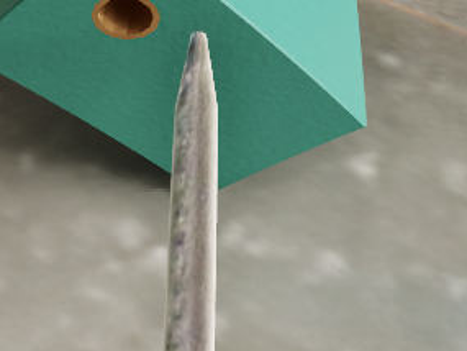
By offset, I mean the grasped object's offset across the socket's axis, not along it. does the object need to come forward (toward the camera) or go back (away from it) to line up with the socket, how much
back, 3 mm
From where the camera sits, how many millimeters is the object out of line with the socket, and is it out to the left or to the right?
10 mm, to the right
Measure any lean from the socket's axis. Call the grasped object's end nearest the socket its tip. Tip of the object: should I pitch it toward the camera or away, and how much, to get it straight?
Toward, 2°
